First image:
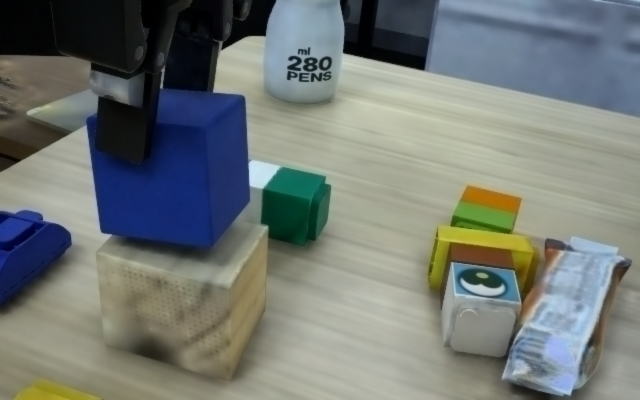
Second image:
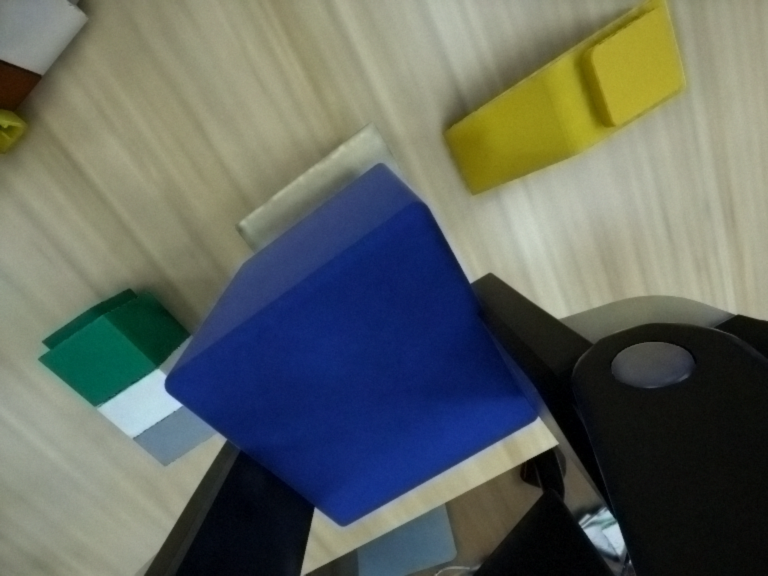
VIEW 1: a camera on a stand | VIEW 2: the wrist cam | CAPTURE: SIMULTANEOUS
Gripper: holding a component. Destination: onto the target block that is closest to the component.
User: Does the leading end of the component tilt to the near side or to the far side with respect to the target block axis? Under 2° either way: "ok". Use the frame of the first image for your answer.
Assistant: near side

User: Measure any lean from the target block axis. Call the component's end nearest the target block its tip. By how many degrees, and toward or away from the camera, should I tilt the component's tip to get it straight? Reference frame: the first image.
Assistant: 7 degrees, away from the camera.

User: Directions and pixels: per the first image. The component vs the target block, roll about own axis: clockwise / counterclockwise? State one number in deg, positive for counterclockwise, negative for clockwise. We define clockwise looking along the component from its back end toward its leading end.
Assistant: 0

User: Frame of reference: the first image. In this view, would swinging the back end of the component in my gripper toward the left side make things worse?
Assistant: Yes

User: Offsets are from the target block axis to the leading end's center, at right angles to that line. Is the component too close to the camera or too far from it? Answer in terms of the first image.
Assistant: Too far
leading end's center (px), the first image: (179, 218)
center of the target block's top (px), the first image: (186, 237)
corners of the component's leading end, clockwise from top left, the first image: (94, 234), (151, 190), (256, 203), (211, 250)
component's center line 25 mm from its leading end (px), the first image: (174, 165)
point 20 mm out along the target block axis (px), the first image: (186, 198)
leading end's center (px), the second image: (358, 282)
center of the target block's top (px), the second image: (357, 258)
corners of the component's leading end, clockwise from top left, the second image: (234, 258), (382, 159), (464, 303), (340, 375)
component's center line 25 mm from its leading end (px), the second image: (364, 324)
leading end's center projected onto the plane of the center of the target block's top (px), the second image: (357, 277)
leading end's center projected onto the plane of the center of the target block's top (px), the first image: (179, 230)

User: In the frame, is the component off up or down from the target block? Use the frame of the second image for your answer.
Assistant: down

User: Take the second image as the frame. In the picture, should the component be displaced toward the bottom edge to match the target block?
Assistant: No
